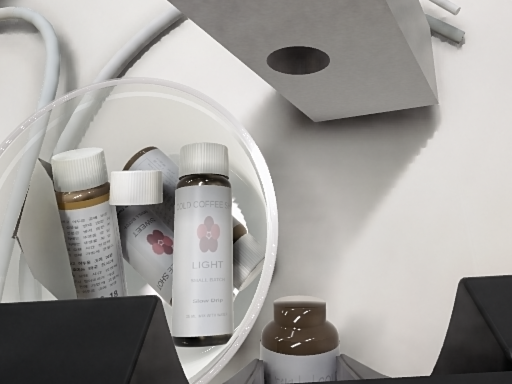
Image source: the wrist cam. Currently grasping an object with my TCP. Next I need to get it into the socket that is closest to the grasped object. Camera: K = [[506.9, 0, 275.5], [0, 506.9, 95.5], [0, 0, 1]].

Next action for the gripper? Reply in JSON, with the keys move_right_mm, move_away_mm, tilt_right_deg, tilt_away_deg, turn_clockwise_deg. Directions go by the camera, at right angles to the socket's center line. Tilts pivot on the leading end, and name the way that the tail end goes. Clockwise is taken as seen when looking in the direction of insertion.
{"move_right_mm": -0.3, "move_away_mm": 10.0, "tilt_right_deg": 0, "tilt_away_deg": -16, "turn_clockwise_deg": 0}
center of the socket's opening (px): (298, 61)
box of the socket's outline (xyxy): [266, 46, 329, 74]
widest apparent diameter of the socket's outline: 64 px
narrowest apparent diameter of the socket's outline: 29 px
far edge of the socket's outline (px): (298, 74)
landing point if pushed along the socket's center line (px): (298, 49)
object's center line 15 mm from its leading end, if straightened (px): (299, 357)
